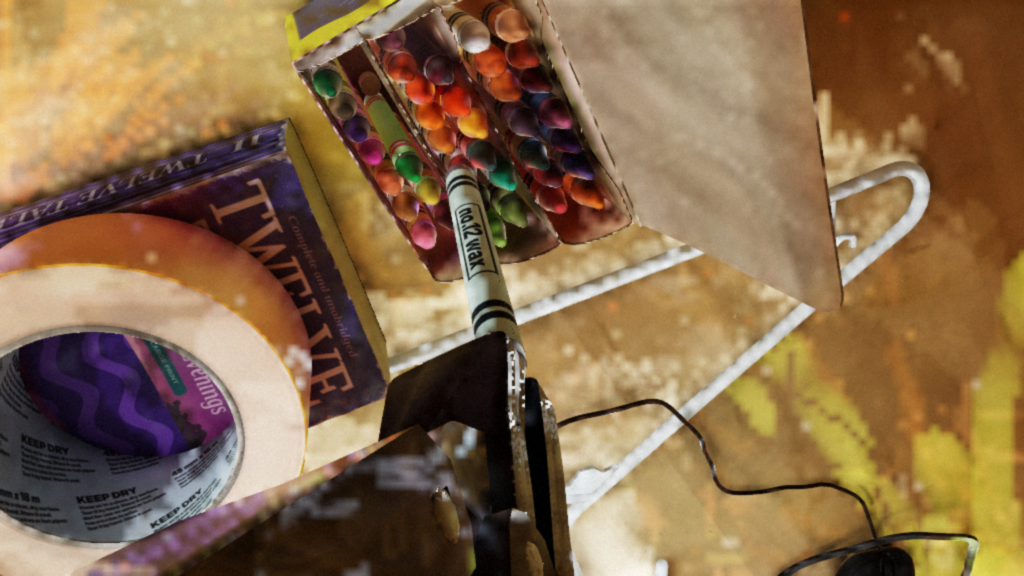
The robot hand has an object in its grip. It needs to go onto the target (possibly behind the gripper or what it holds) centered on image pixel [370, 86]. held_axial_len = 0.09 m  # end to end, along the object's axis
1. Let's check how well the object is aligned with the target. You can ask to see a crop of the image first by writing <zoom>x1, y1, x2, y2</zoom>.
<zoom>300, 70, 530, 300</zoom>
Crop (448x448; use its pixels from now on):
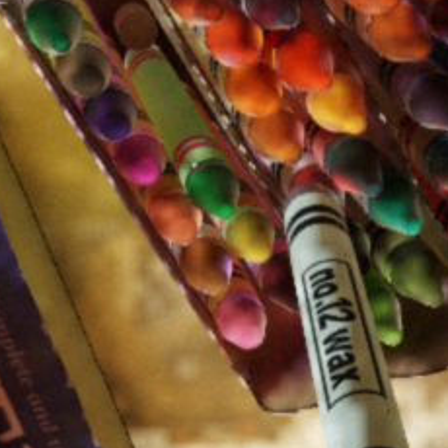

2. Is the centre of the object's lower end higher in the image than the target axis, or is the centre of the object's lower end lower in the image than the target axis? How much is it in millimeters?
2.7 mm lower

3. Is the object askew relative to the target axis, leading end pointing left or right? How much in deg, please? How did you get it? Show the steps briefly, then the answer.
Leading end at [311, 208]
50 mm back along its center line: [355, 395]
If it were straight, that would be at [420, 365]
The difference has a component of 64.8 px left
At about 9.36 px/mm, that's 64.8 / 9.36 = 6.9 mm
Its rear end leans asin(6.9 / 50) = 8° that way, so its leading end points right
=> 8° right

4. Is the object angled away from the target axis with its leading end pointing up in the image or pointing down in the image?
up
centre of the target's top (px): [138, 31]
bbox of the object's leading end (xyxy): [282, 181, 339, 235]
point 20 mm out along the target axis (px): [152, 56]
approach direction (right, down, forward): [-0.29, -0.45, 0.85]
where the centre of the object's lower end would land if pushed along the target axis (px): [194, 42]
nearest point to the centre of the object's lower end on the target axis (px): [232, 196]
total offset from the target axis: 10.8 mm
